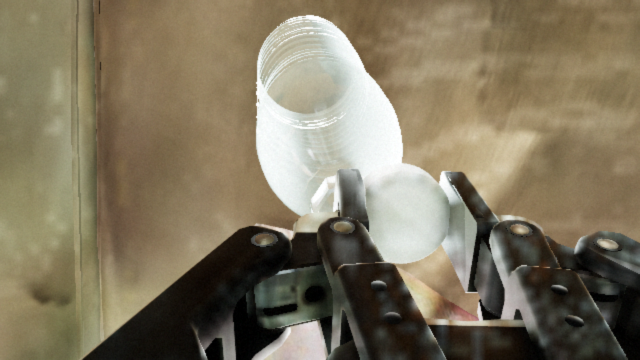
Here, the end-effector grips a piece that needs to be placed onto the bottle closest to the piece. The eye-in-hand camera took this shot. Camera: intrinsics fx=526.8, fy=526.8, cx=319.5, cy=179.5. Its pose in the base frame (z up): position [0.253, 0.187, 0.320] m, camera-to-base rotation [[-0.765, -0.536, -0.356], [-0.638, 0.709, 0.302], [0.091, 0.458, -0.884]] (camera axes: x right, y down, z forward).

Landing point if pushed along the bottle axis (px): [392, 198]
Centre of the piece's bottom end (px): [396, 207]
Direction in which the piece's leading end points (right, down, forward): [-0.03, -0.26, 0.97]
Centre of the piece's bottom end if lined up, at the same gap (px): [352, 224]
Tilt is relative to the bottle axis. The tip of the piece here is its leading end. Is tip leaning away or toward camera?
away
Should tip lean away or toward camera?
toward
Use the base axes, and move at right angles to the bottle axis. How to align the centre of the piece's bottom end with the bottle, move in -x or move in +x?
+x
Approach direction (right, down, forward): [-0.09, -0.46, 0.88]
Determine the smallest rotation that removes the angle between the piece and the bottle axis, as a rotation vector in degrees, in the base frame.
[-7, -10, 0]
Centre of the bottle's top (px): [349, 215]
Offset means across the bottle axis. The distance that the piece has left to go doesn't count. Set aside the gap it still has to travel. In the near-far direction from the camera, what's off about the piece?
It's too near the camera.
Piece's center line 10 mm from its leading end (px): [402, 217]
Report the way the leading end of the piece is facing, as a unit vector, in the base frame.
[-0.18, 0.13, -0.98]
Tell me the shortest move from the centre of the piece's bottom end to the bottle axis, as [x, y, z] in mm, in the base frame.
[7.3, 13.5, 0.0]
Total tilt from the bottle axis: 13°
